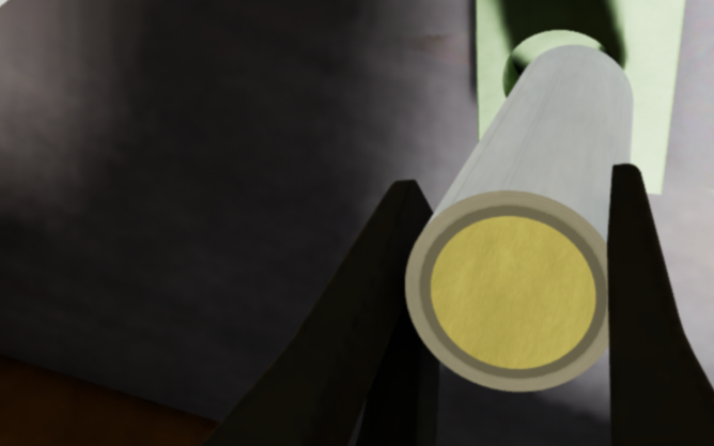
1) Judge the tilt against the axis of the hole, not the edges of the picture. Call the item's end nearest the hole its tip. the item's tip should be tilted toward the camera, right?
yes

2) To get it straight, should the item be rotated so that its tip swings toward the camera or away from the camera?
Toward the camera

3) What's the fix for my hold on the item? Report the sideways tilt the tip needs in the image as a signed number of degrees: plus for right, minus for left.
-3°

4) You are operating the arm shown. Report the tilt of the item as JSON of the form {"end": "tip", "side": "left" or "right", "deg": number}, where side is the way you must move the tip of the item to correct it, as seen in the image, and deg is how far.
{"end": "tip", "side": "left", "deg": 3}

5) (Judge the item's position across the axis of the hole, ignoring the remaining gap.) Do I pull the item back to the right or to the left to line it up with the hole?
left

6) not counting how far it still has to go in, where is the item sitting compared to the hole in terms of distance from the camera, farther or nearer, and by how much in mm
nearer, 1.1 mm

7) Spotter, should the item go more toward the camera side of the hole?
No
